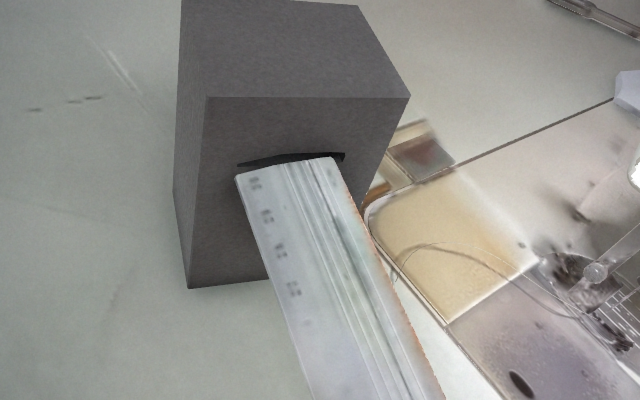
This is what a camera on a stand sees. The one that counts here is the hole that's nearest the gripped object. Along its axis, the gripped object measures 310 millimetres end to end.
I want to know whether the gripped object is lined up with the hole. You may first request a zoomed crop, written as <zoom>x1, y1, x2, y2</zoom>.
<zoom>160, 90, 460, 390</zoom>
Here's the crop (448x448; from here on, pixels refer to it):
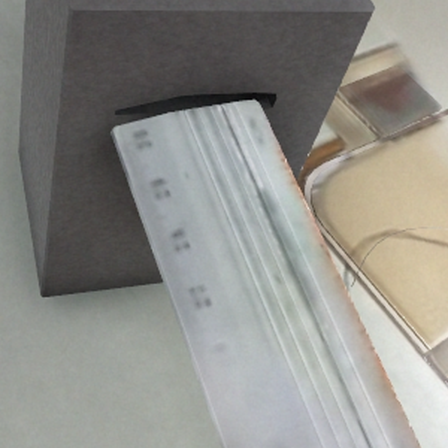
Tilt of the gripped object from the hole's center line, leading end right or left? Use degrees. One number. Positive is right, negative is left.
-3
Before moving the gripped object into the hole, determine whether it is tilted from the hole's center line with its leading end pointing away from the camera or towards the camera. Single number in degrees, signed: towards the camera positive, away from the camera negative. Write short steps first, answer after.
Leading end at (187, 112)
50 mm back along its center line: (294, 371)
If it were straight, that would be at (271, 362)
The difference has a component of 21.8 px away from the camera
At about 2.54 px/mm, that's 21.8 / 2.54 = 8.6 mm
Its tail end leans asin(8.6 / 50) = 10° that way, so its leading end points towards the camera
Final answer: 10
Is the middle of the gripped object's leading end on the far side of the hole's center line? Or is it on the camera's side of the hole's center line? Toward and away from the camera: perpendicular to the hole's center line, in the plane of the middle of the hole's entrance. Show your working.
Leading end at (187, 112), hole at (199, 103)
Gap along the axis ≈ 3.5 mm
Pushed straight in, it lands at (182, 98)
Its miss has a component of 10.0 px towards the camera
Scale that way ≈ 3.6 px/mm
Offset = 10.0 / 3.6 = 2.8 mm
Final answer: camera's side
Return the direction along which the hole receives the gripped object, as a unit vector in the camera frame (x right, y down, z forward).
[-0.28, -0.76, 0.59]
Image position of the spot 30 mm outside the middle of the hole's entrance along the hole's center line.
(245, 233)
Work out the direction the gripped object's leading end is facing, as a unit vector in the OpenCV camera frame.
[-0.36, -0.82, 0.44]
